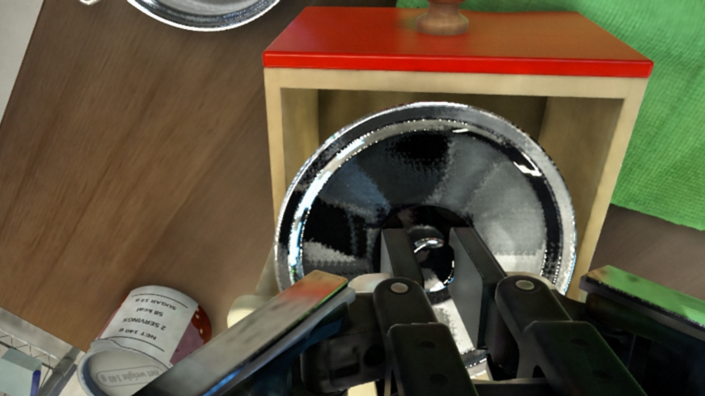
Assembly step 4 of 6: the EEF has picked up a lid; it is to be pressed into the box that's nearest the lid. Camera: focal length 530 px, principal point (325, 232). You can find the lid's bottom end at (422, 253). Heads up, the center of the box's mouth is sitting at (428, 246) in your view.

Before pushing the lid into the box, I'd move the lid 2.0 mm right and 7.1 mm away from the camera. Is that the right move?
No. Tilt the lid's tail end 9.6° left and 14.8° away from the camera, pivoting on its leading end. Then make that move, and slide it straight in.
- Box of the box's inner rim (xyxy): [279, 87, 625, 369]
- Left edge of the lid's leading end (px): (295, 265)
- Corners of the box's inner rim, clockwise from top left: (279, 87), (625, 98), (543, 369), (294, 347)
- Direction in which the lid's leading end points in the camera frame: [0.00, -0.30, 0.96]
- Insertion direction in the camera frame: [0.13, -0.54, 0.83]
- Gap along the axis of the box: 14.4 mm
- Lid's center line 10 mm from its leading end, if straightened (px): (423, 271)
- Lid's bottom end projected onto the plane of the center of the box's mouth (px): (422, 230)
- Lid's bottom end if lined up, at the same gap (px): (429, 270)
